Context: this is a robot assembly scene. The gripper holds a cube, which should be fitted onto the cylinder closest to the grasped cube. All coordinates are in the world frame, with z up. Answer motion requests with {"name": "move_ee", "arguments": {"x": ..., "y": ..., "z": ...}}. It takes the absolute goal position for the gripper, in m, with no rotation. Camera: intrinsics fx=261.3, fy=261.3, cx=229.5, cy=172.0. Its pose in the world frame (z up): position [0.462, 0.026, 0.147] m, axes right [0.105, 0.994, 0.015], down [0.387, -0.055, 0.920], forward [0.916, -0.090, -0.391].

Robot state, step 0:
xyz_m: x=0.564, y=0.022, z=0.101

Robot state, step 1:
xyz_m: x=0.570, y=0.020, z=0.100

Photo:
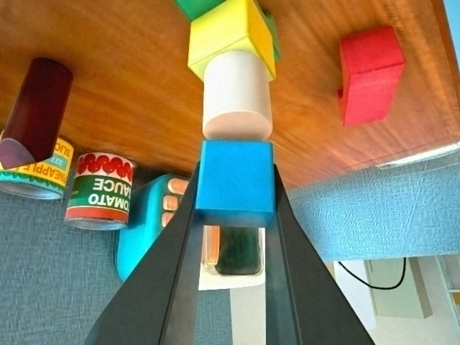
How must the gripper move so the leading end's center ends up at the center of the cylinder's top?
{"name": "move_ee", "arguments": {"x": 0.555, "y": 0.022, "z": 0.096}}
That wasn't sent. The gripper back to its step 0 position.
{"name": "move_ee", "arguments": {"x": 0.564, "y": 0.022, "z": 0.101}}
